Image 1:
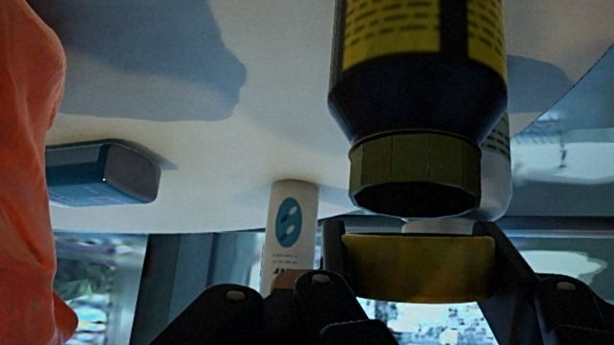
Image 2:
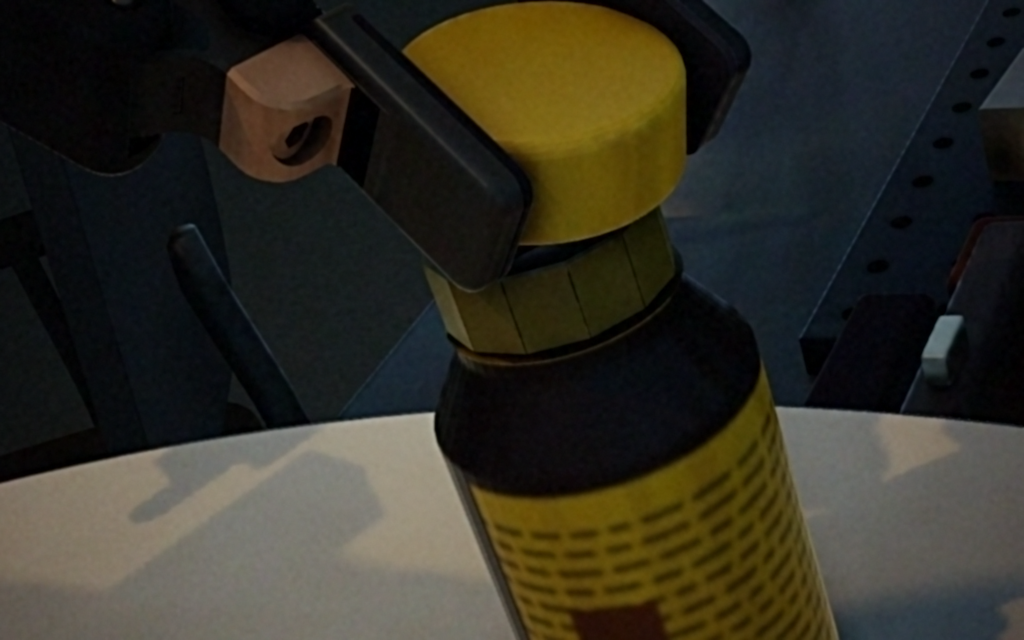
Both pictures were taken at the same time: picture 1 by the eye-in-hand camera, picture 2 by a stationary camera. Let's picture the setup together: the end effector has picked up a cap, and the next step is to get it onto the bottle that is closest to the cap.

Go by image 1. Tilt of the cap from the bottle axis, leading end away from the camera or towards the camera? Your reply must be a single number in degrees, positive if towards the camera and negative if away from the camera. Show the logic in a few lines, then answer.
Leading end at [415, 233]
10 mm back along its center line: [415, 270]
If it were straight, that would be at [414, 269]
The difference has a component of 1.9 px away from the camera
At about 0.69 px/mm, that's 1.9 / 0.69 = 2.8 mm
Its rear end leans asin(2.8 / 10) = 16° that way, so its leading end points towards the camera
Answer: 16

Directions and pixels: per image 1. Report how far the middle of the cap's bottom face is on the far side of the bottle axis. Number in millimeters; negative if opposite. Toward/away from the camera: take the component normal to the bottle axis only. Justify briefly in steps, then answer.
Image 1: leading end at [415, 233], bottle at [413, 202]
Image 2: leading end at [540, 166], bottle at [535, 215]
Let g be the gap along the axis, d the offset away from image 1's camera, and s the offset to the right in image 1
s ≈ 0.5 mm
In image 1 it looks 8.7 mm out along the axis: 0.95 g + 0.3 d = 8.7
In image 2 it looks 2.9 mm across the axis (right is positive): 0.73 d + 0.68 s = 2.9
Solving: g = 8.1 mm, d = 3.5 mm
Answer: 3.5

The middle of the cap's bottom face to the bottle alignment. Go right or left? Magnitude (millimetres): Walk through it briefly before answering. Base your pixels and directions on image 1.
Leading end at [415, 233], bottle at [413, 202]
Gap along the axis ≈ 8.1 mm
Pushed straight on, it lands at [415, 205]
Its miss has a component of 1.7 px right
Scale that way ≈ 3.65 px/mm
Offset = 1.7 / 3.65 = 0.5 mm
Answer: 0.5 mm left

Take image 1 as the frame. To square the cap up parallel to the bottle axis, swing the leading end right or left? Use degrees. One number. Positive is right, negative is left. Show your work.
Leading end at [415, 233]
10 mm back along its center line: [415, 270]
If it were straight, that would be at [414, 269]
The difference has a component of 0.1 px right
At about 3.73 px/mm, that's 0.1 / 3.73 = 0.0 mm
Its rear end leans asin(0.0 / 10) = 0° that way
Answer: 0
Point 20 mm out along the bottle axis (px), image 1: [413, 274]
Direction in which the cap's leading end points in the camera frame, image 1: [0.02, -1.00, 0.08]
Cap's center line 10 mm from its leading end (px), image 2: [536, 106]
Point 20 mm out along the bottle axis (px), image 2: [494, 94]
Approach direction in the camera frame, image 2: [0.30, 0.83, 0.46]
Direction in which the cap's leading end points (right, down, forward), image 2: [0.07, 0.78, 0.62]
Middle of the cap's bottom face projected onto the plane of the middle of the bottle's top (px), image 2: [556, 215]
